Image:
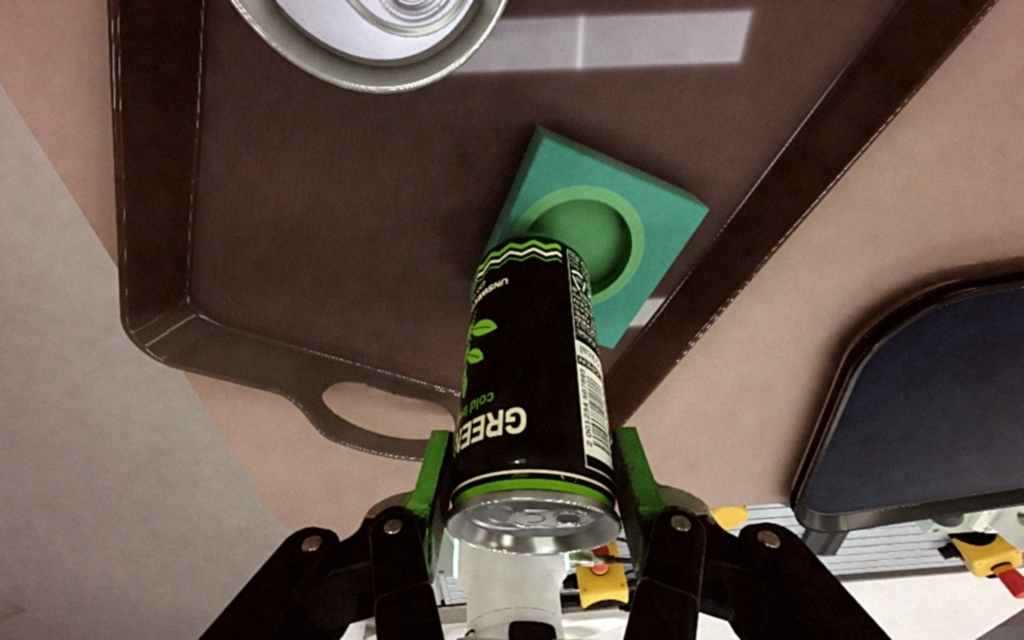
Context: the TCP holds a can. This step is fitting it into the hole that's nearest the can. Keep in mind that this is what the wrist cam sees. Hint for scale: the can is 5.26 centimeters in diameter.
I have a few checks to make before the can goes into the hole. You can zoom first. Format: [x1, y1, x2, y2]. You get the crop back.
[230, 90, 780, 640]
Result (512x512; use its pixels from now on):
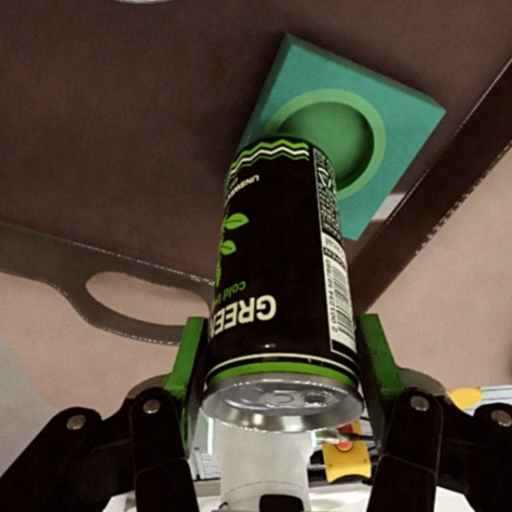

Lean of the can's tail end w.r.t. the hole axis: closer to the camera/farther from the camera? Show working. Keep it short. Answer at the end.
If it were straight, the can would be seen about 30° from end-on
It's seen about 41° from end-on
Its tail end leans 41 - 30 = 11° farther from the camera, so its leading end points closer to the camera
=> farther

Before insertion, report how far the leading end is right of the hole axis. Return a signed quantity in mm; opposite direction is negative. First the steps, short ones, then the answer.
Leading end at (281, 165), hole at (322, 151)
Gap along the axis ≈ 4.8 mm
Pushed straight in, it lands at (280, 161)
Its miss has a component of 43.1 px left
Scale that way ≈ 1.92 px/mm
Offset = 43.1 / 1.92 = 22.4 mm
=> -22.4

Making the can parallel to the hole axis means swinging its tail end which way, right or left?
right

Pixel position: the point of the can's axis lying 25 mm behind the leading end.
(281, 200)

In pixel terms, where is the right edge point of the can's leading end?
(322, 157)

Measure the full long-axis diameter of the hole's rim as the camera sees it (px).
107

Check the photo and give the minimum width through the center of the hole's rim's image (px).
91

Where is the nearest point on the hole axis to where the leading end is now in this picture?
(324, 156)

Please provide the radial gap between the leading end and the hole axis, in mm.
22.6
